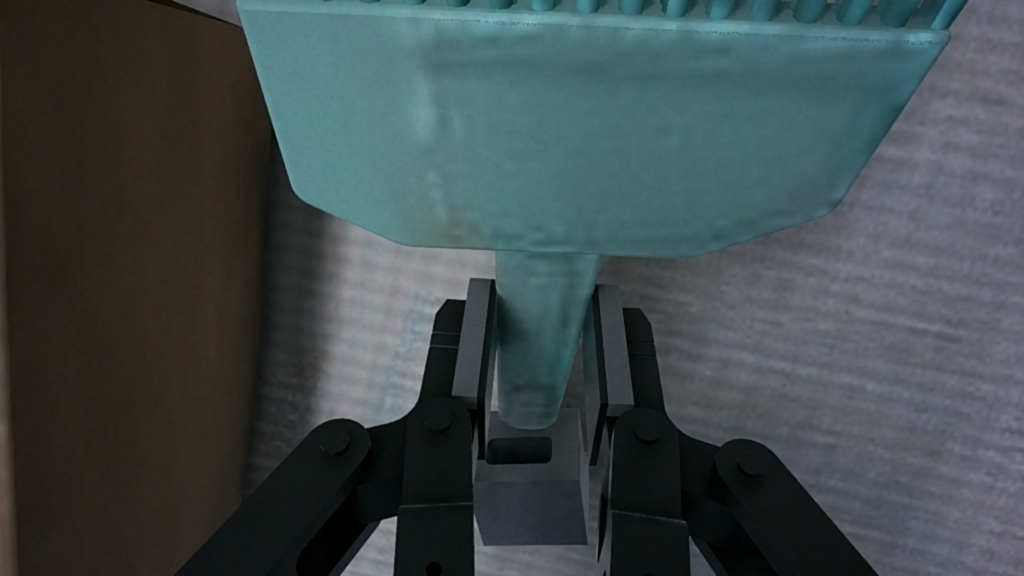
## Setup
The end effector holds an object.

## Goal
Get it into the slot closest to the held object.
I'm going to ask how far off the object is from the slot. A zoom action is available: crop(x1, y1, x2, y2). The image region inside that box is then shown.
crop(300, 180, 670, 550)
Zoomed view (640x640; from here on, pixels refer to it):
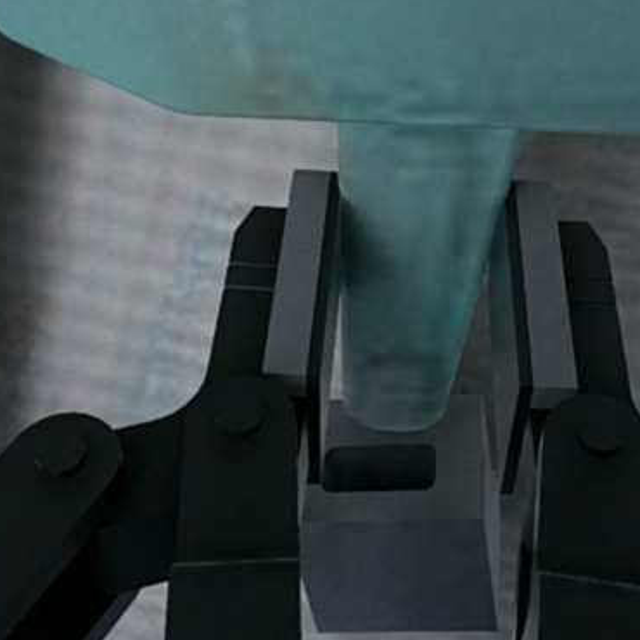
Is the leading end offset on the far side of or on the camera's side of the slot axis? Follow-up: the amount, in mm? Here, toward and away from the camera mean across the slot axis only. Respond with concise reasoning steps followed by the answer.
Leading end at x=393, y=411, slot at x=378, y=467
Gap along the axis ≈ 11.3 mm
Pushed straight in, it lands at x=400, y=451
Its miss has a component of 11.5 px away from the camera
Scale that way ≈ 4.4 px/mm
Offset = 11.5 / 4.4 = 2.6 mm
Answer: far side, 2.6 mm
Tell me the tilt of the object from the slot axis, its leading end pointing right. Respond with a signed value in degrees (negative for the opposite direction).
-8
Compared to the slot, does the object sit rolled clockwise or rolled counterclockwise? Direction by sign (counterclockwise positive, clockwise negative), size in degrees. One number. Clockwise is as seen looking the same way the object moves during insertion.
1
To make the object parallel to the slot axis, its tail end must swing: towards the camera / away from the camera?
away
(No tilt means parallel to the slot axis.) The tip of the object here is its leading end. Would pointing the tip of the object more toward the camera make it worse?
No
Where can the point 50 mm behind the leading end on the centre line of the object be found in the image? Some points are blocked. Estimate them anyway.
x=414, y=242
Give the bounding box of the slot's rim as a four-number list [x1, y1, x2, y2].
[320, 443, 436, 492]
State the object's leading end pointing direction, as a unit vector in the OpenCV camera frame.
[-0.04, 0.64, 0.77]
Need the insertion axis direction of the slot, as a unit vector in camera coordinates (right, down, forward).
[0.14, 0.77, 0.62]
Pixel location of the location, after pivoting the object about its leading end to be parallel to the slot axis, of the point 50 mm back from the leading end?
x=352, y=193
